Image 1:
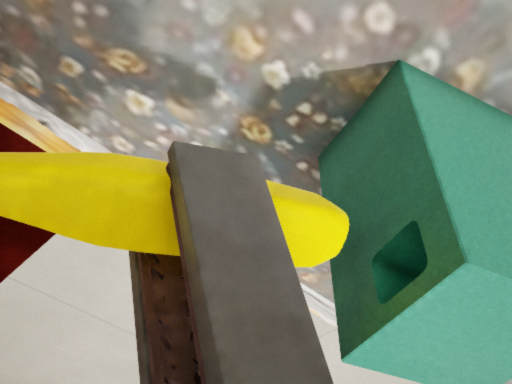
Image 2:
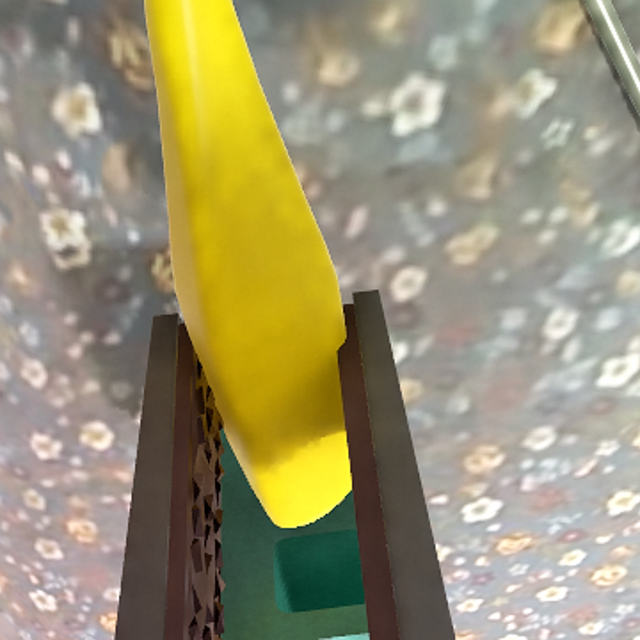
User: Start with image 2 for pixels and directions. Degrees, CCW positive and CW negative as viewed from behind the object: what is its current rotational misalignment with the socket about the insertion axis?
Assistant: 25°
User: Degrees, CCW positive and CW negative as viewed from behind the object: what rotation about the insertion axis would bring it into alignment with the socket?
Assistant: -25°
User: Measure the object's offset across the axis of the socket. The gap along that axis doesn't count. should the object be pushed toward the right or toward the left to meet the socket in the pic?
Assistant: toward the right
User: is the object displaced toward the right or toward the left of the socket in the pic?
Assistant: toward the left
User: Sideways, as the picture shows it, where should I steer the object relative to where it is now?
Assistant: Further right
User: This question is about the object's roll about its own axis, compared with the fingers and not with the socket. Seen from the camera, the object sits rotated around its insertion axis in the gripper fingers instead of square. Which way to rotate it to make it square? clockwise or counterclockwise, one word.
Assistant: clockwise
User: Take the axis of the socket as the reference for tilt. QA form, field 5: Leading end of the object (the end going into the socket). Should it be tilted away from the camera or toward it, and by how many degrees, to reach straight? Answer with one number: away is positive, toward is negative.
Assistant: -13°
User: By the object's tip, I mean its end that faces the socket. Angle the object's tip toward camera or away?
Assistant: toward
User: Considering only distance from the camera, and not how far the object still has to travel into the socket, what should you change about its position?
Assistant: Move it closer to the camera
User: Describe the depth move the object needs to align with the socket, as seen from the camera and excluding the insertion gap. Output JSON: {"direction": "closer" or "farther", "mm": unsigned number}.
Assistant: {"direction": "closer", "mm": 4}
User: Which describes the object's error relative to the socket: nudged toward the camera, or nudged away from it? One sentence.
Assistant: It's nudged away from the camera.
